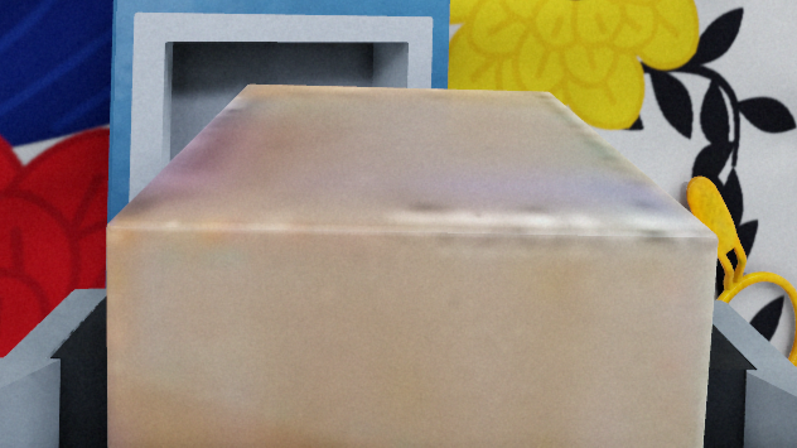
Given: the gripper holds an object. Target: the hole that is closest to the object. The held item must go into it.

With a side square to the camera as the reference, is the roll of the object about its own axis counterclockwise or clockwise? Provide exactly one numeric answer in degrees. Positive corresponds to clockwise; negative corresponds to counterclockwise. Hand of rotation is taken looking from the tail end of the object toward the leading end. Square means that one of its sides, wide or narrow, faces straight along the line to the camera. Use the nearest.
4
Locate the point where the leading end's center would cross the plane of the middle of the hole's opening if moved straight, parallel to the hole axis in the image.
[352, 179]
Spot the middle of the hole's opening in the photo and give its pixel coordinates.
[291, 163]
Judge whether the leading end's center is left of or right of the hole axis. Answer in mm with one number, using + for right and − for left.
15.6
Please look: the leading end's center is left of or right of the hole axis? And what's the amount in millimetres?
right, 15.6 mm
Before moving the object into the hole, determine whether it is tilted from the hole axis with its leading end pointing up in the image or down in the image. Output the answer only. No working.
up
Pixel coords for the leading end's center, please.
[394, 234]
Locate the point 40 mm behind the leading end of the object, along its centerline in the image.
[401, 385]
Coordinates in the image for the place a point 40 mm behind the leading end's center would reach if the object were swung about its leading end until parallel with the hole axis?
[487, 356]
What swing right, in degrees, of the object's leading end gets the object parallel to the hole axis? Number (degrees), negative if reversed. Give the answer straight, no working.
-17
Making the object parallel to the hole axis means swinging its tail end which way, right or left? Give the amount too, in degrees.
right, 17°
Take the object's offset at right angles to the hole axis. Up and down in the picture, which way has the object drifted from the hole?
Down
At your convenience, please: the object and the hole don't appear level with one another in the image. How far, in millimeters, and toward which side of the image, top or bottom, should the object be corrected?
Toward the top, 5.5 mm
